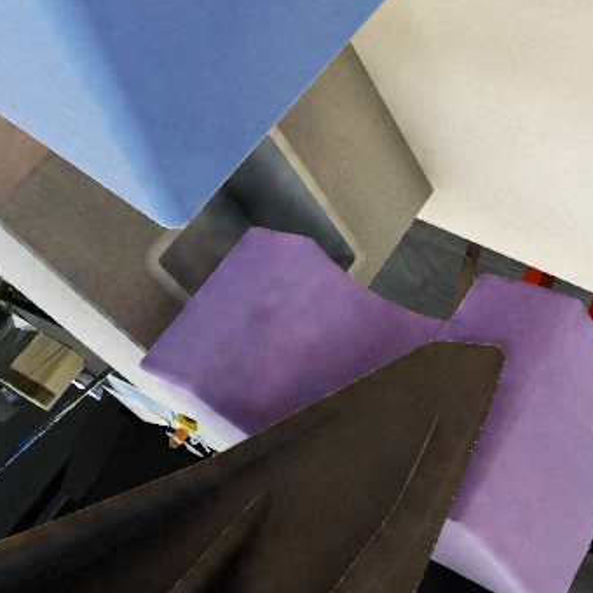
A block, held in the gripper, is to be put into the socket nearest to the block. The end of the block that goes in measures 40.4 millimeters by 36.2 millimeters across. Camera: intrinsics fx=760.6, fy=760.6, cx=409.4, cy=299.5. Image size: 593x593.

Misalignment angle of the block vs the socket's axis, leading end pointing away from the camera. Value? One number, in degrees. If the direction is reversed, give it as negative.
-1

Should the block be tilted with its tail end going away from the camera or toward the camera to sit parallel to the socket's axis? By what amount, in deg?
toward, 1°

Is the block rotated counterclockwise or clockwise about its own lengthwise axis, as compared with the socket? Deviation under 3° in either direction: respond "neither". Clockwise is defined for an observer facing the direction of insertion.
neither

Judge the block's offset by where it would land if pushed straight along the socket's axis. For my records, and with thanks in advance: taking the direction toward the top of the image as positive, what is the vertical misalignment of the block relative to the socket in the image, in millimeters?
-19.9 mm

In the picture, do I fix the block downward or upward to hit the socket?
Fix it upward in the picture.

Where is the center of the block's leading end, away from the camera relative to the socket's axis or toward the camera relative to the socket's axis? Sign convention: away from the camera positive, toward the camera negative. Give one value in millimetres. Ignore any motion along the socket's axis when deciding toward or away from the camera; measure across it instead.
-4.5

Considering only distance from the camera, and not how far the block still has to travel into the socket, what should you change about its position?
Move it farther from the camera
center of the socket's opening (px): (269,259)
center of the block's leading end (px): (251,349)
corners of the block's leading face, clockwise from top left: (250,222), (342,337), (252,466), (133,364)
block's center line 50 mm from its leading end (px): (435,417)
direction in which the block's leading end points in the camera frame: [-0.76, -0.19, 0.63]
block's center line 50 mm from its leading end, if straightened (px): (435,413)
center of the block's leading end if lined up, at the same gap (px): (293,264)
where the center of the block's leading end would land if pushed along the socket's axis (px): (227,341)
